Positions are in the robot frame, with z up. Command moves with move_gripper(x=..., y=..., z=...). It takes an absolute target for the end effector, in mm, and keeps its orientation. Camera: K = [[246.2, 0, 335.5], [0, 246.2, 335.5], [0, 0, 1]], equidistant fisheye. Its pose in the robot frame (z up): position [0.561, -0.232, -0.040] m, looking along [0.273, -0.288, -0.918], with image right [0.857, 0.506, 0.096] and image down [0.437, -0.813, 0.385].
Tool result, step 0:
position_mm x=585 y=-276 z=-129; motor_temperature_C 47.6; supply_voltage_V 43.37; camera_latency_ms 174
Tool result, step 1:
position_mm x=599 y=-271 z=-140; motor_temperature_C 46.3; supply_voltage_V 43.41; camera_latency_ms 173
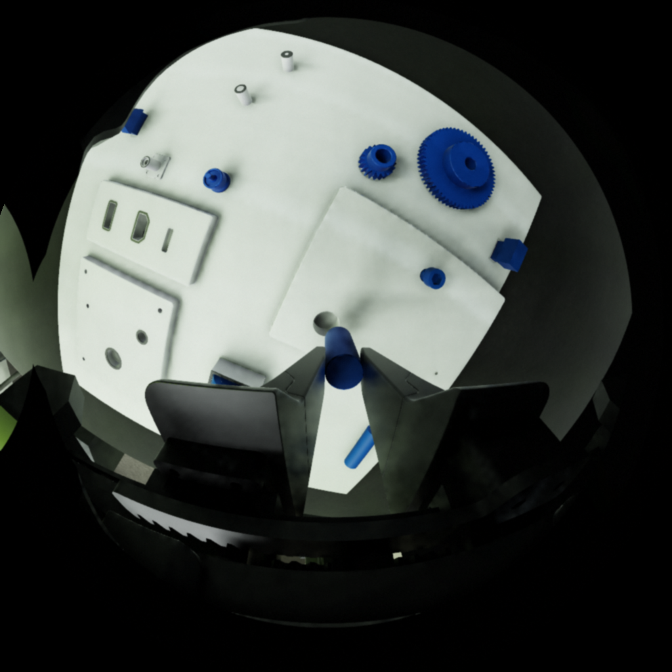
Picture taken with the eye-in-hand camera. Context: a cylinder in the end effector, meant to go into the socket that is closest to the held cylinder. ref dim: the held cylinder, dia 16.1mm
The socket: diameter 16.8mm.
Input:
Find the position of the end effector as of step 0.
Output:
x=585 y=-276 z=-129
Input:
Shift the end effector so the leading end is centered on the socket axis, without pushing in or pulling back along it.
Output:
move_gripper(x=591, y=-270, z=-140)
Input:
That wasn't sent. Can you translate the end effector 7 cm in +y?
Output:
move_gripper(x=599, y=-201, z=-140)
